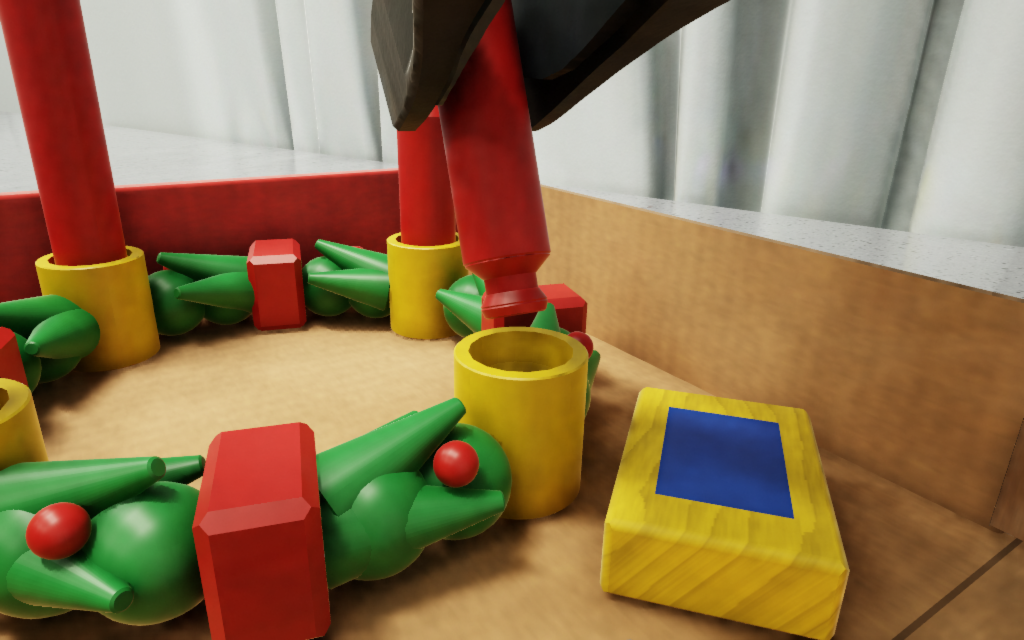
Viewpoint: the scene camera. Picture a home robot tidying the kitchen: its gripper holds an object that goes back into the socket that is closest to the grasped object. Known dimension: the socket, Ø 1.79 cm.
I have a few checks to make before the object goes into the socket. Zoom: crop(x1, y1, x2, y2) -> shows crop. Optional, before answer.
crop(350, 40, 750, 440)
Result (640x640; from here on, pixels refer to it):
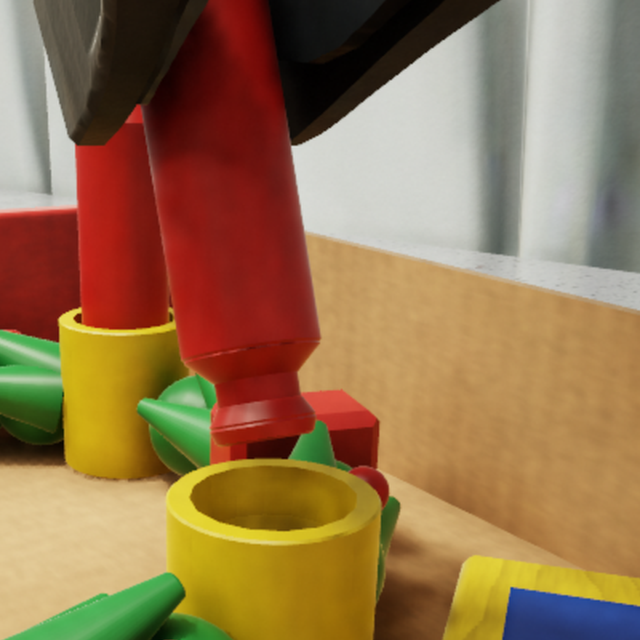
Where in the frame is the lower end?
(265, 439)
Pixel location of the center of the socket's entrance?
(273, 495)
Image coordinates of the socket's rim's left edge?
(190, 493)
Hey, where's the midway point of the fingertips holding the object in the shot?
(176, 65)
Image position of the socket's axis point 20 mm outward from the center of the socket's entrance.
(278, 320)
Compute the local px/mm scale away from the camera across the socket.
3.5
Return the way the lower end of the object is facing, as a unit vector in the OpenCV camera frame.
[0.16, 0.99, 0.02]
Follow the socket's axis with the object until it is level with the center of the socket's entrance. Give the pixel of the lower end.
(264, 483)
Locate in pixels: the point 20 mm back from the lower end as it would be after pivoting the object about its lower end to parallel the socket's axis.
(269, 263)
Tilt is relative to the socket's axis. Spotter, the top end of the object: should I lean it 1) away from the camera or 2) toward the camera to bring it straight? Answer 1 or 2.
2
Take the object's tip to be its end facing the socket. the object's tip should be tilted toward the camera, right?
no
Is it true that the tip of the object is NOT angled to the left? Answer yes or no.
yes
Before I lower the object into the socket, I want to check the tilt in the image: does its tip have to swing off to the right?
No
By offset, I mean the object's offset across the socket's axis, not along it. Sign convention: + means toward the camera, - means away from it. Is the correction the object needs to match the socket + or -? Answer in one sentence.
The correction is +.
